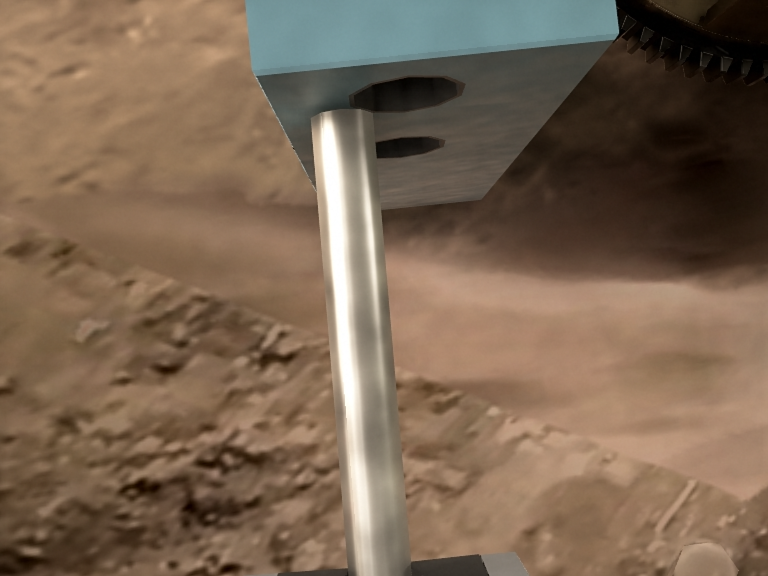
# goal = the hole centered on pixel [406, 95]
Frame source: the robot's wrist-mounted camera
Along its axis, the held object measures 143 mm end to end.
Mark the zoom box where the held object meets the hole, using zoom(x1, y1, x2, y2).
zoom(190, 0, 570, 380)
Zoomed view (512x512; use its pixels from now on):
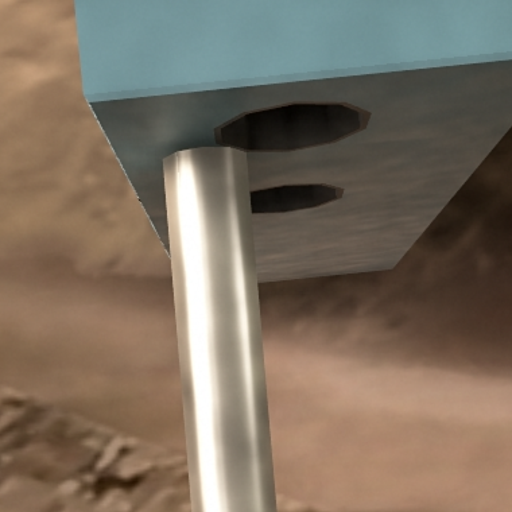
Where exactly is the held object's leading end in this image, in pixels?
[205, 159]
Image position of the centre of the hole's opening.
[291, 128]
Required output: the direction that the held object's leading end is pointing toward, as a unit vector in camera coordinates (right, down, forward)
[-0.08, -1.00, 0.04]
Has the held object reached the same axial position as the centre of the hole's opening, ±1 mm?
Yes
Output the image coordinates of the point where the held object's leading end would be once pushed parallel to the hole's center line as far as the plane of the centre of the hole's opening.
[204, 153]
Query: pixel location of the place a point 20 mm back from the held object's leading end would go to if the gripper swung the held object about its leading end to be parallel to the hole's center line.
[224, 351]
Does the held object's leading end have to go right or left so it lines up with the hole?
Right
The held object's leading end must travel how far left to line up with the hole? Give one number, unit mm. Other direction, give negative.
-9.0
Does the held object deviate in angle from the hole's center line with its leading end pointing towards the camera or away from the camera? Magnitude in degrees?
0.3° towards
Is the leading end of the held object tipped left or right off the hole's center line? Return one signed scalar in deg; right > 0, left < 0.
1.0
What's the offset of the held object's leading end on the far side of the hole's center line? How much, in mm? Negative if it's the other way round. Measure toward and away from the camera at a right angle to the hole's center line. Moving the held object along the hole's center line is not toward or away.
5.2
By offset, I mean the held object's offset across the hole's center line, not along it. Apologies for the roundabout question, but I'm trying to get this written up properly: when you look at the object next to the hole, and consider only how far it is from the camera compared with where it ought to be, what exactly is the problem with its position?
It's too far from the camera
